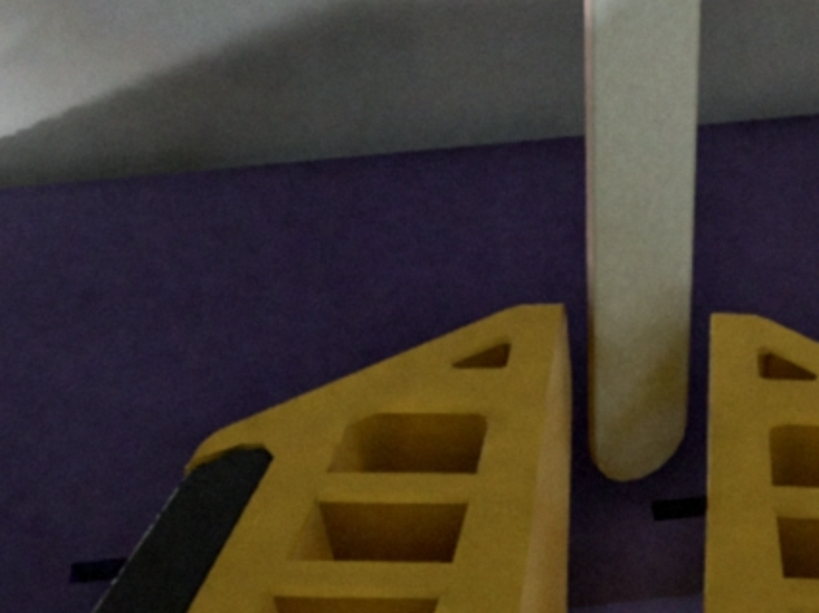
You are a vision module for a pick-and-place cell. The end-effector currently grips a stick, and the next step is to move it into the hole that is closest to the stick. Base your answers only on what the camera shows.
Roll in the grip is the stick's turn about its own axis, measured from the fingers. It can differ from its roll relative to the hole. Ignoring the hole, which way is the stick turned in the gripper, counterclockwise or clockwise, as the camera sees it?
It's turned counterclockwise in the gripper.
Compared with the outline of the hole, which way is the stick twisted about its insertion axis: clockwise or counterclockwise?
It's twisted counterclockwise.
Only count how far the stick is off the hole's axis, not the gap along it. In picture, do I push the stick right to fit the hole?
Yes
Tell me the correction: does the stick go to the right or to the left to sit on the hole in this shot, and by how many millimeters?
To the right, 7.1 millimeters
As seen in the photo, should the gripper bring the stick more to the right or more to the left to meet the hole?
It should bring it more to the right.
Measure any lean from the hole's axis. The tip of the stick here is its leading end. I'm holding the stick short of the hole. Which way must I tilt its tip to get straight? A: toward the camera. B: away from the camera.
B
